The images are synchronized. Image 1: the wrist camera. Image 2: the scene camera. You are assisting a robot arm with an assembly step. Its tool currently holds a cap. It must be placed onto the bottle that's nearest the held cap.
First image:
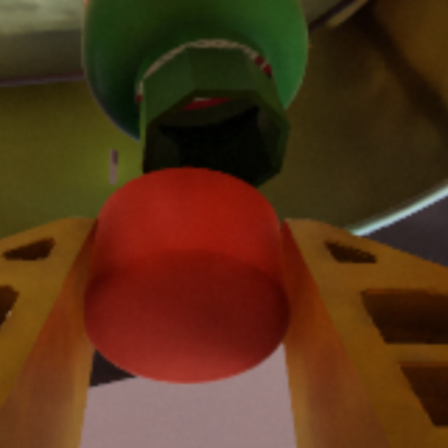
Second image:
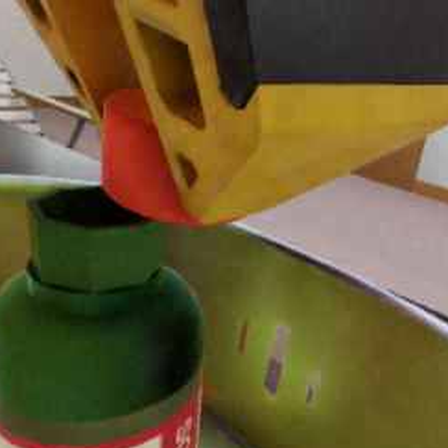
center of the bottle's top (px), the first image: [215, 149]
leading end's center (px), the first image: [187, 234]
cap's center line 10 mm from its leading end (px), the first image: [186, 293]
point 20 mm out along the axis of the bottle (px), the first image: [240, 265]
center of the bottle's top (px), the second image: [98, 205]
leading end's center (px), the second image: [181, 191]
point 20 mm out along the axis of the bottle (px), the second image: [93, 82]
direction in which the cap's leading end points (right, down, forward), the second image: [-0.25, 0.83, 0.49]
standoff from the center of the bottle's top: 2.6 mm
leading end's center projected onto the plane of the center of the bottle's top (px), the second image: [181, 204]
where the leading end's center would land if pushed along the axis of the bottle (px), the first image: [185, 220]

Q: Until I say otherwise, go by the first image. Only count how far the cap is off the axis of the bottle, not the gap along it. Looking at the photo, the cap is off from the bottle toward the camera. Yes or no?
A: No

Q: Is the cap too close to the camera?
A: No.

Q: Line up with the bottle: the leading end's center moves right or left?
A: right

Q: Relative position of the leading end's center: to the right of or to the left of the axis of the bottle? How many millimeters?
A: 6.1 mm left

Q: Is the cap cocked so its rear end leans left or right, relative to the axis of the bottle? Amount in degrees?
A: 7 deg left

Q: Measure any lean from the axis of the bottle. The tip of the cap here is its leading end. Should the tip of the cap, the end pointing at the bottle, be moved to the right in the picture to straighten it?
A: No
